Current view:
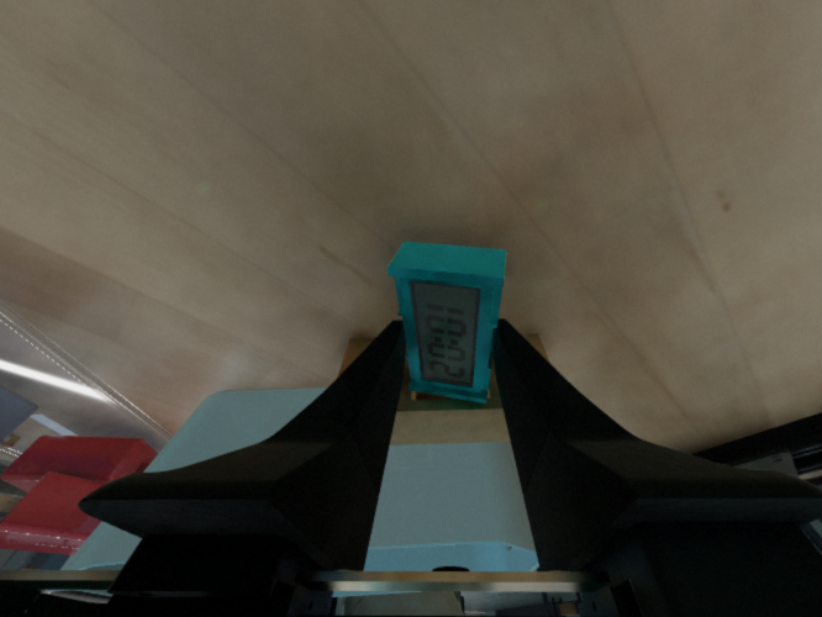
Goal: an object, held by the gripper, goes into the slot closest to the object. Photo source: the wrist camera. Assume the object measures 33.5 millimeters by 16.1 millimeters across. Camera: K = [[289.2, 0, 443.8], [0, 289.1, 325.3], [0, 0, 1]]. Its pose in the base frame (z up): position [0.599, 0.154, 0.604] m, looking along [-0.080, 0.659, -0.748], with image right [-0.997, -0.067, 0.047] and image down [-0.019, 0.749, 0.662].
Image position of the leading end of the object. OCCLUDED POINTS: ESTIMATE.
(450, 382)
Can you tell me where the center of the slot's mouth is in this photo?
(449, 383)
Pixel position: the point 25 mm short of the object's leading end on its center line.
(449, 343)
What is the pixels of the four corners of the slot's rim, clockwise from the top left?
(412, 369), (485, 367), (490, 398), (410, 400)
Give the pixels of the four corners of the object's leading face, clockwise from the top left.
(418, 362), (489, 373), (486, 404), (408, 391)
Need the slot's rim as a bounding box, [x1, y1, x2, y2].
[410, 367, 490, 400]
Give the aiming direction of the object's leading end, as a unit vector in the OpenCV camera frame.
[0.02, 0.73, 0.68]
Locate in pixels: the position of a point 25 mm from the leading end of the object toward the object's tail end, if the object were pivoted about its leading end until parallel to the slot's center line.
(450, 342)
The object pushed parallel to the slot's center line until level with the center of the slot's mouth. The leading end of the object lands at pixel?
(450, 384)
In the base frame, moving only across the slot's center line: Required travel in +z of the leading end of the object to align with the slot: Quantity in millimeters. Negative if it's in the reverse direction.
-0.9
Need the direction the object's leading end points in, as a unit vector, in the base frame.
[-0.09, 1.00, -0.03]
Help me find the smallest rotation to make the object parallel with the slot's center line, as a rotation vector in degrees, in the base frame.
[2, 0, -1]
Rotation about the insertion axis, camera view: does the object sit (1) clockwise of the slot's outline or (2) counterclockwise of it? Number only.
1
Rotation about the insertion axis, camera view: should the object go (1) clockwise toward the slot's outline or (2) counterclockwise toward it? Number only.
2
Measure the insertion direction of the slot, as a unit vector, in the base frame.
[-0.07, 1.00, 0.00]
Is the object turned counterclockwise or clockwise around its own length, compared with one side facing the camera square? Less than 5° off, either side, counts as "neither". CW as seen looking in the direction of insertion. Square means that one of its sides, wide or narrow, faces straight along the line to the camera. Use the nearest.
clockwise
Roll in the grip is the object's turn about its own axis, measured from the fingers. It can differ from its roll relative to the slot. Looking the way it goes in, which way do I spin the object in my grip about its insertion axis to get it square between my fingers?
Counterclockwise
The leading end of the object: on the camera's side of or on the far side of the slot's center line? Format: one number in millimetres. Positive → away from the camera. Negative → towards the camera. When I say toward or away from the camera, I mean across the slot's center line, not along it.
-0.9
